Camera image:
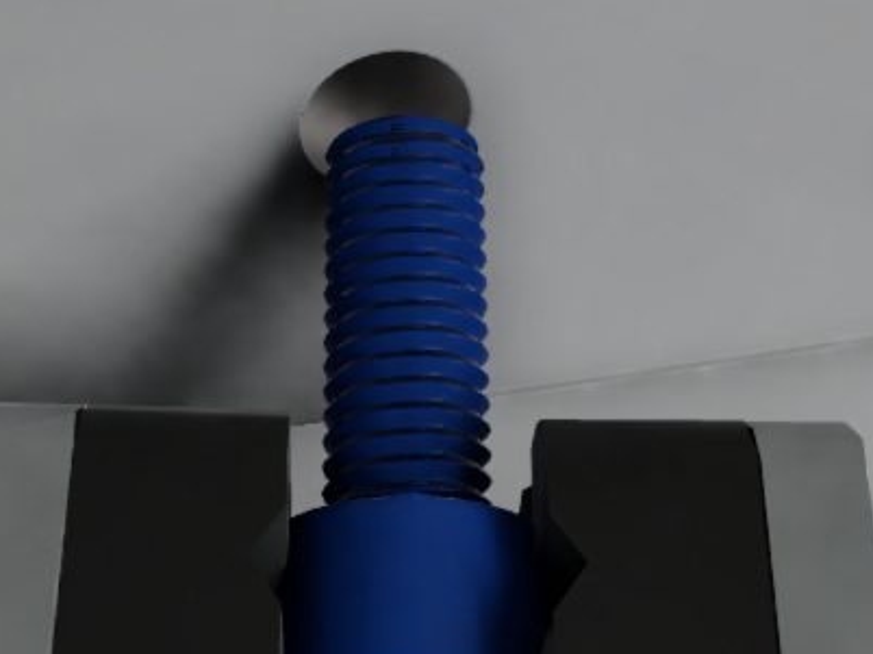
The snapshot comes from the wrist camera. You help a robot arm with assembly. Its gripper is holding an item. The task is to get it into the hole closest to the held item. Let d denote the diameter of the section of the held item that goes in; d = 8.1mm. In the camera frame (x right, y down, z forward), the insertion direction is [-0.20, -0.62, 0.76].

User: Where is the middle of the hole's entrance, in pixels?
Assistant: (386, 122)
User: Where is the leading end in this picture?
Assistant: (404, 152)
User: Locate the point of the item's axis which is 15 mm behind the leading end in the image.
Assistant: (406, 427)
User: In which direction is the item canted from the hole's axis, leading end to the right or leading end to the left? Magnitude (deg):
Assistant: right, 16°
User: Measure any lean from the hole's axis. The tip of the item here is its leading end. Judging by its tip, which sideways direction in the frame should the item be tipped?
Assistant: Left
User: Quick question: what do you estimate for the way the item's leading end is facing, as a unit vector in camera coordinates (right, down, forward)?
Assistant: [0.00, -0.89, 0.45]
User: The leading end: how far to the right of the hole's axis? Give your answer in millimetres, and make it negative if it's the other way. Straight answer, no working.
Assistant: 0.4
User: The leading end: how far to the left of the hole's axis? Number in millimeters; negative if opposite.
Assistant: -0.4
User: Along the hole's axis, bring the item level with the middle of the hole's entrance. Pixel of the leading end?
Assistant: (393, 117)
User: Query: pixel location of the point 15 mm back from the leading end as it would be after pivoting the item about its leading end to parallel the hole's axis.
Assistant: (471, 353)
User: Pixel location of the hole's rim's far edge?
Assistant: (406, 183)
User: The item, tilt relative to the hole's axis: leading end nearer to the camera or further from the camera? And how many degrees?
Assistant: nearer, 21°
